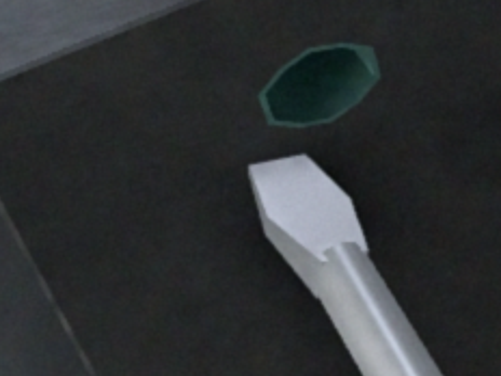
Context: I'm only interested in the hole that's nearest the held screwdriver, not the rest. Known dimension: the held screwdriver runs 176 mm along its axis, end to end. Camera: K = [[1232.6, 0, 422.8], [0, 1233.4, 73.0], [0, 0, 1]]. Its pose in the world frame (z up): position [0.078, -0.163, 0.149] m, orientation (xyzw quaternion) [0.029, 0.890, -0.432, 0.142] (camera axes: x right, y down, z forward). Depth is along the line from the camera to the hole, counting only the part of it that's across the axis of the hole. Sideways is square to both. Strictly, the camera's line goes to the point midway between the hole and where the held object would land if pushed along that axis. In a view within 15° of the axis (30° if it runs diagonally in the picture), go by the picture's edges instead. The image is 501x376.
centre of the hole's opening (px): [320, 85]
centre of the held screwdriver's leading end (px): [276, 163]
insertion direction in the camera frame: [-0.39, -0.47, 0.79]
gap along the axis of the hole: 0.6 mm
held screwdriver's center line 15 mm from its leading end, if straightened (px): [334, 265]
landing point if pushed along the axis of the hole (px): [274, 159]

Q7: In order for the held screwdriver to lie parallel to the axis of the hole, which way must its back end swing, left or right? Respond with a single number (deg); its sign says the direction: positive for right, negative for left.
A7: -1

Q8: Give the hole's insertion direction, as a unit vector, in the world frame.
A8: [0.47, -0.88, 0.00]

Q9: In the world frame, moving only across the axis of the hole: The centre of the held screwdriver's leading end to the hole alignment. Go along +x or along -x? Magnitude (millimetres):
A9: 5.5 mm -x

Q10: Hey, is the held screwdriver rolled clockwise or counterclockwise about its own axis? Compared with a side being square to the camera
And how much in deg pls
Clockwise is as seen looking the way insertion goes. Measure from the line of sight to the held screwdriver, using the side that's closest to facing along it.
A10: 27° clockwise

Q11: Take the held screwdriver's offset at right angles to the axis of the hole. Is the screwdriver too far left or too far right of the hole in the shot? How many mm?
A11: Left, 6.7 mm

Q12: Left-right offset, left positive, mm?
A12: 6.7 mm

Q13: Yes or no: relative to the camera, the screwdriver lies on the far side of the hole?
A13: Yes

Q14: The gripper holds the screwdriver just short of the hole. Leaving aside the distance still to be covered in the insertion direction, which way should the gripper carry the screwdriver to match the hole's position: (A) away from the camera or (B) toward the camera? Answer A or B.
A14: B

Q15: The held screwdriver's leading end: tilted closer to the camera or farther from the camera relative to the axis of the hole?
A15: closer

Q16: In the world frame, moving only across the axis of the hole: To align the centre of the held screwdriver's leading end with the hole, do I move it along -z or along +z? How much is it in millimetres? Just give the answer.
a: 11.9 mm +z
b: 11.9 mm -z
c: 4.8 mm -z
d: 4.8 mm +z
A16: d

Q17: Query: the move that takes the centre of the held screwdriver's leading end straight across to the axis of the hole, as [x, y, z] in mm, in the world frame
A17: [-5.5, -3.0, 4.8]
